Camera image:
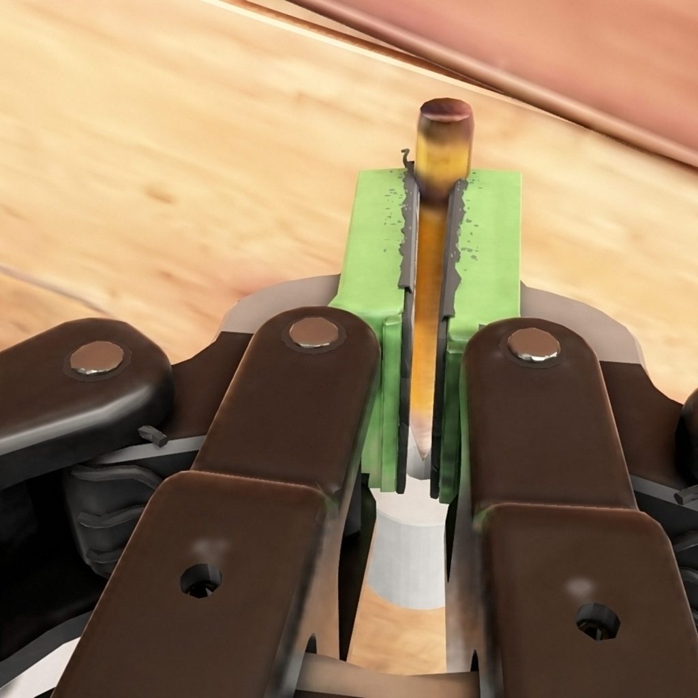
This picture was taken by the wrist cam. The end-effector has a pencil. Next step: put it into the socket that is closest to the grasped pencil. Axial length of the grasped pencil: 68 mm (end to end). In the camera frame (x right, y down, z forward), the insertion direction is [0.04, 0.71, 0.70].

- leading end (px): (422, 461)
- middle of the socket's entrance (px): (423, 462)
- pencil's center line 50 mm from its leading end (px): (437, 229)
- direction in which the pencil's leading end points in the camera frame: [0.02, 0.73, 0.69]
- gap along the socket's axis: 9.6 mm
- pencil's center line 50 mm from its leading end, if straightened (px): (431, 233)
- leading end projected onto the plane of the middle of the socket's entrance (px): (421, 493)
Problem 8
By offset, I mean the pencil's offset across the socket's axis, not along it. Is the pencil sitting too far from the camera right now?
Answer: No
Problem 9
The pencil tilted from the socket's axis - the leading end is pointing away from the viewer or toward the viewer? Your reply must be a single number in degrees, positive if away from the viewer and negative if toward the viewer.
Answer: -1
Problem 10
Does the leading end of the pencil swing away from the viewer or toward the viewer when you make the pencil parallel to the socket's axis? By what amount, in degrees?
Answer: away, 1 deg
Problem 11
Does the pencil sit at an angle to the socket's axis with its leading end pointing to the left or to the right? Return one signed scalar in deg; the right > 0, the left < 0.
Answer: -1
